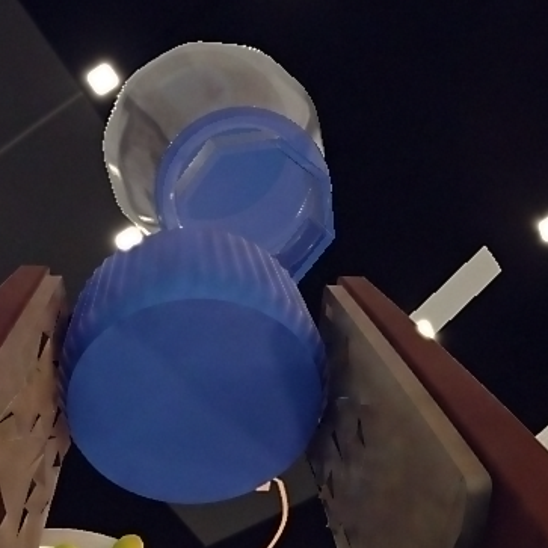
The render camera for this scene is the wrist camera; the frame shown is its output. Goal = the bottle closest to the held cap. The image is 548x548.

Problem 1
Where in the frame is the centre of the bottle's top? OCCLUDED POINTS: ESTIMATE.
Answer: (258, 218)
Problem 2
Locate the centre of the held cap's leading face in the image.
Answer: (189, 339)
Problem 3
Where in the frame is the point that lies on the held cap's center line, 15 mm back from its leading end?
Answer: (194, 409)
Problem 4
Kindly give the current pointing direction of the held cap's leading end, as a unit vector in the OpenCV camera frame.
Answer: [0.02, -0.43, 0.90]
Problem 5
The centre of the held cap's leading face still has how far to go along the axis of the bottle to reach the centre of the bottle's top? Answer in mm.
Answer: 17 mm
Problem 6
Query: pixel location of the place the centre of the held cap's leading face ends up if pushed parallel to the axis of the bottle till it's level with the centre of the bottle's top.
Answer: (185, 291)
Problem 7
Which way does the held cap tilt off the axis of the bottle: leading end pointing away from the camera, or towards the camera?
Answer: Towards
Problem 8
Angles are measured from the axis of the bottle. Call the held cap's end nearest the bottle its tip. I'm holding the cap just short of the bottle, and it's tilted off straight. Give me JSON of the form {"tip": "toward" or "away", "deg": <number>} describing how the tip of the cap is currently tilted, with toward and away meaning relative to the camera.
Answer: {"tip": "toward", "deg": 4}
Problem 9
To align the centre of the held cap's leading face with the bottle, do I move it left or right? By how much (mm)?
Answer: Right, 14 mm
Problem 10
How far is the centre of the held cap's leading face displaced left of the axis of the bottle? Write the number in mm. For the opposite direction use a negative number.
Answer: +14
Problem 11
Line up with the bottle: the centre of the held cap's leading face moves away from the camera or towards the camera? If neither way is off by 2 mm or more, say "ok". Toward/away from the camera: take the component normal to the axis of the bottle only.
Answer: Towards
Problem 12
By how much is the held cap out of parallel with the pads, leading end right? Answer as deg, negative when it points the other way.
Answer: 0
